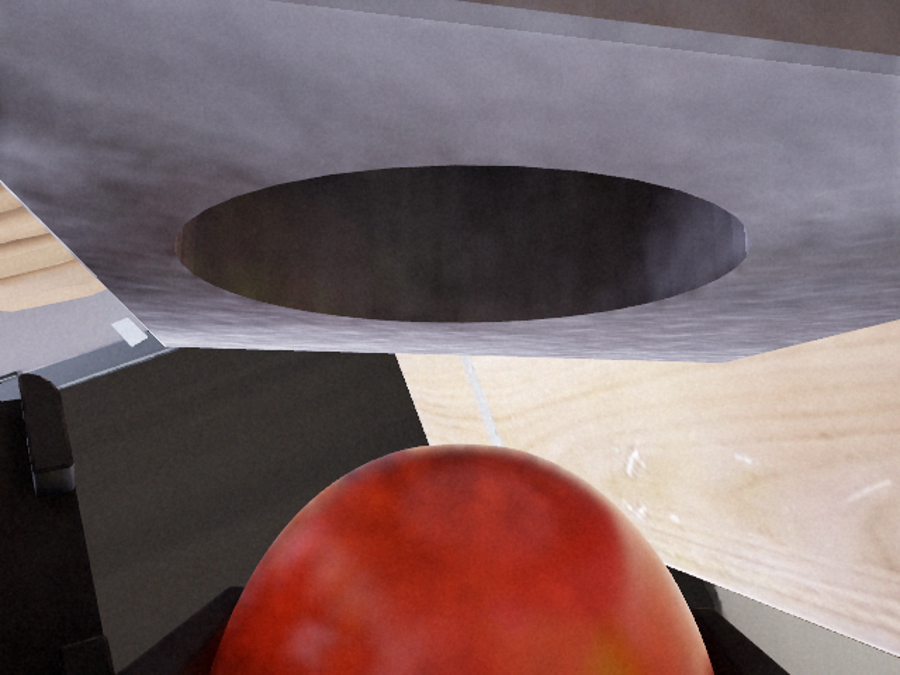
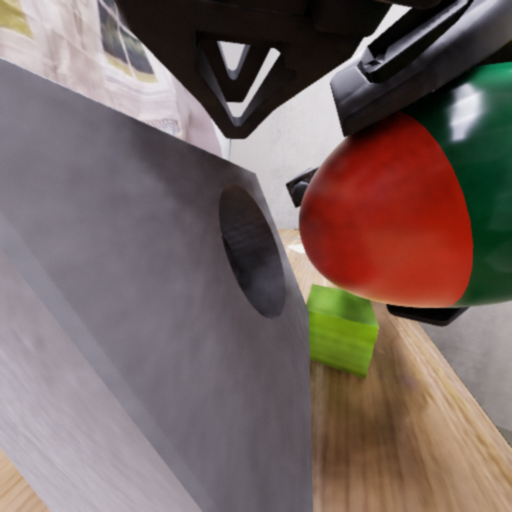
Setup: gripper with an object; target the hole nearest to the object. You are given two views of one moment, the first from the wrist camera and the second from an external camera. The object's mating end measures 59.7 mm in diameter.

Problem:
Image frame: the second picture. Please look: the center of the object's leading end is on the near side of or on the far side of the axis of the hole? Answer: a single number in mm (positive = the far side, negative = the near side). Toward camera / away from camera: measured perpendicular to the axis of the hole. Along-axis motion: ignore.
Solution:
-8.0

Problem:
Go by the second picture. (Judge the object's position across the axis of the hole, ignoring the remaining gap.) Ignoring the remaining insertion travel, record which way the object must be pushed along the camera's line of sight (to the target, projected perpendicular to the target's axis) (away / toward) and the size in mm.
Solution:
Away, 8.0 mm

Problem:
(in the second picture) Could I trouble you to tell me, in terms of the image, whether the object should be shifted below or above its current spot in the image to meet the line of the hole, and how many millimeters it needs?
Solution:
Above, 3.7 mm

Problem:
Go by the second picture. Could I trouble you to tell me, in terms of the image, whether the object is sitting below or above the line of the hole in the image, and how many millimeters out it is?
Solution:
Below, 3.7 mm
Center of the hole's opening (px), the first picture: (460, 271)
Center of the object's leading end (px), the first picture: (460, 443)
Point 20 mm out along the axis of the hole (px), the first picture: (461, 443)
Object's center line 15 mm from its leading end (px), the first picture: (461, 568)
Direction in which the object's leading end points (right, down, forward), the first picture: [0.00, -0.98, 0.17]
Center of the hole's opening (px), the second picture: (261, 249)
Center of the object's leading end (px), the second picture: (302, 244)
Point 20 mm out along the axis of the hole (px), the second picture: (302, 235)
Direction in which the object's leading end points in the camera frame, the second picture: [-0.88, 0.30, 0.37]
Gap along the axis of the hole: 19.7 mm
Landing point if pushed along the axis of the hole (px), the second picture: (258, 258)
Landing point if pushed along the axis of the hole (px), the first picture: (460, 289)

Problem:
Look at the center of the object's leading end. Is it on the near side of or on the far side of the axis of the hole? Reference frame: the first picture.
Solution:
Far side

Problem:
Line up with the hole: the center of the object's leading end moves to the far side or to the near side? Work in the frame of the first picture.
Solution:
Near side

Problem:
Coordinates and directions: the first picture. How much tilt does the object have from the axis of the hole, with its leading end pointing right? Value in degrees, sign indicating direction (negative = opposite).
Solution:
0
